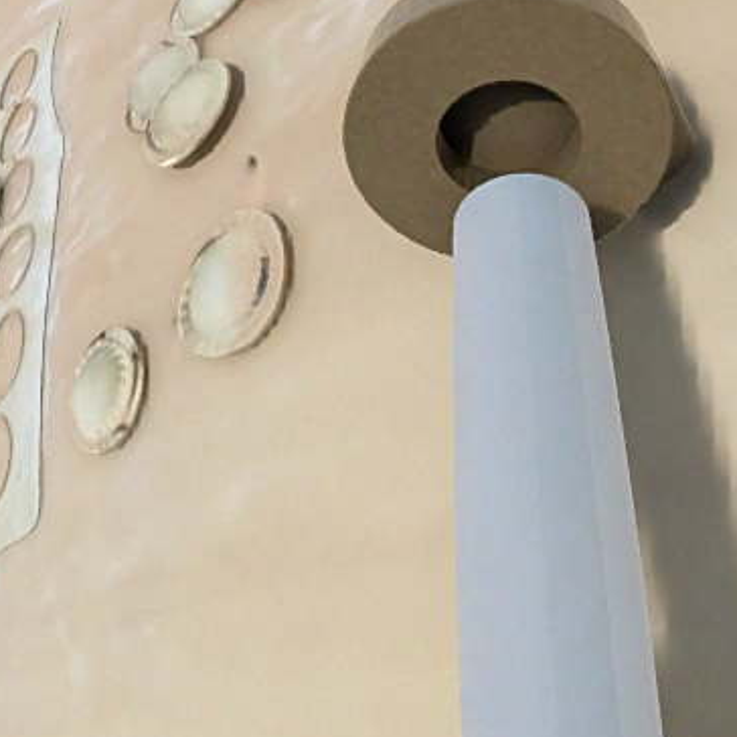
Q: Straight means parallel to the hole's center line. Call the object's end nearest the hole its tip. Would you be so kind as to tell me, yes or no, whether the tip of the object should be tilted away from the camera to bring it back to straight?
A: Yes
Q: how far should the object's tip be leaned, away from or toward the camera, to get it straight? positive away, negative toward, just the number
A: +3°
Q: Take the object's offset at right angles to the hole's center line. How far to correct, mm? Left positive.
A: 1.6 mm
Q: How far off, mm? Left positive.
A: -1.6 mm
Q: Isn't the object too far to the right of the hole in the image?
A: Yes
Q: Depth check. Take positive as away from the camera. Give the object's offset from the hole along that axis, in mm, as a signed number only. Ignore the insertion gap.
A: +4.1
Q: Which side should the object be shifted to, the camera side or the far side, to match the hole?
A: The camera side, 4.1 mm.
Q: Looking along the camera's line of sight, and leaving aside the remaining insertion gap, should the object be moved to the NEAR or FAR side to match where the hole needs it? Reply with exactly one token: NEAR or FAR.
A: NEAR
